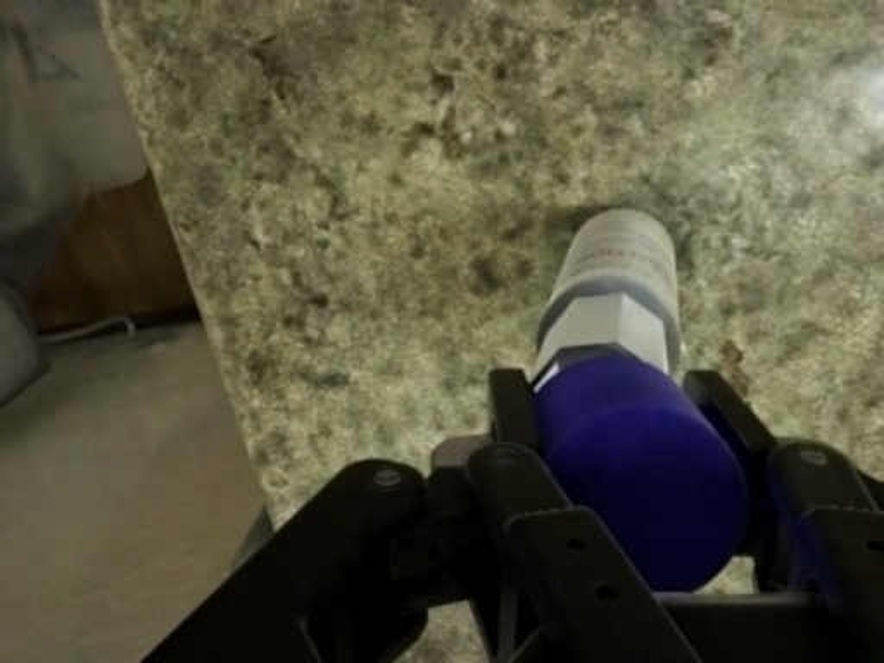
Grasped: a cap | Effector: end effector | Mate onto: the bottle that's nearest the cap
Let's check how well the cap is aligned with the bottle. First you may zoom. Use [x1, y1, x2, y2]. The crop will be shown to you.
[430, 200, 810, 580]
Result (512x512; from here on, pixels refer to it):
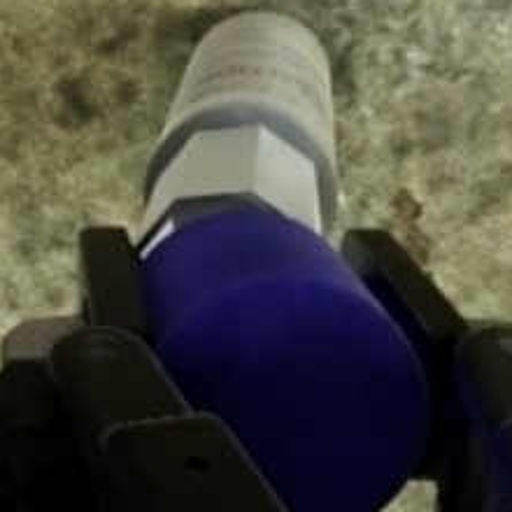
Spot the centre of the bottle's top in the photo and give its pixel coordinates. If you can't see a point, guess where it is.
(225, 277)
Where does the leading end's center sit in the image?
(238, 323)
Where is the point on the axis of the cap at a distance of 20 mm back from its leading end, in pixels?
(267, 380)
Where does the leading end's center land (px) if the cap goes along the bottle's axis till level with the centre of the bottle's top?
(241, 301)
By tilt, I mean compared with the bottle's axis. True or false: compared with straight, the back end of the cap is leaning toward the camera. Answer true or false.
true
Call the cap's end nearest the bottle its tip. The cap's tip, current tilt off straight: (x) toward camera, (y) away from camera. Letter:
y
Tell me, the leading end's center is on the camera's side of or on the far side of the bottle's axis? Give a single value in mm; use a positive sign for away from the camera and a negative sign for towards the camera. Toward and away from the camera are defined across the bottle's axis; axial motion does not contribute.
3.6
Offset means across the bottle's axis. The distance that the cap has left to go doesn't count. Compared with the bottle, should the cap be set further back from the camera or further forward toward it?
Further forward
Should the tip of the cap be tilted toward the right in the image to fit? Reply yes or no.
yes
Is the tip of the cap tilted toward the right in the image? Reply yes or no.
no
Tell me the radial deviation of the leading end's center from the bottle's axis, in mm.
4.7
